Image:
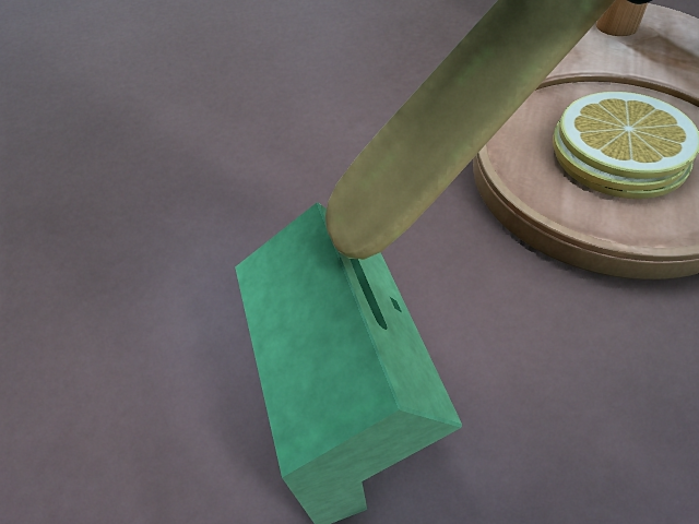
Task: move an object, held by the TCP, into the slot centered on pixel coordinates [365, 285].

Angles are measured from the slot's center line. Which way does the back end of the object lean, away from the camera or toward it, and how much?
Toward the camera, 6 degrees.

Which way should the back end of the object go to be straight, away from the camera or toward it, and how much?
Away from the camera, 6 degrees.

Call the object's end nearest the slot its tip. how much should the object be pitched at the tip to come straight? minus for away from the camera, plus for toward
+6°

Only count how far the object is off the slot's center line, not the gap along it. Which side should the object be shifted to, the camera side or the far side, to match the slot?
The far side, 6.9 mm.

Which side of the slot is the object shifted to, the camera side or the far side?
The camera side, 6.9 mm.

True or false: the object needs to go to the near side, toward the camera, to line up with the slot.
False

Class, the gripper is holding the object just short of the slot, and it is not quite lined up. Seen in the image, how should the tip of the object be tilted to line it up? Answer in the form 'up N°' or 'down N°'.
up 10°

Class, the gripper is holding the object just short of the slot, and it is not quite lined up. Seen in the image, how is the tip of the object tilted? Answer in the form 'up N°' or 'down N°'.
down 10°

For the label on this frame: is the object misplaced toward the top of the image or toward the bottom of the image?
Top

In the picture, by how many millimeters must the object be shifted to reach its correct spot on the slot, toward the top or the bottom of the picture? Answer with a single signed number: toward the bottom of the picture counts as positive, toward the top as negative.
+12.9 mm
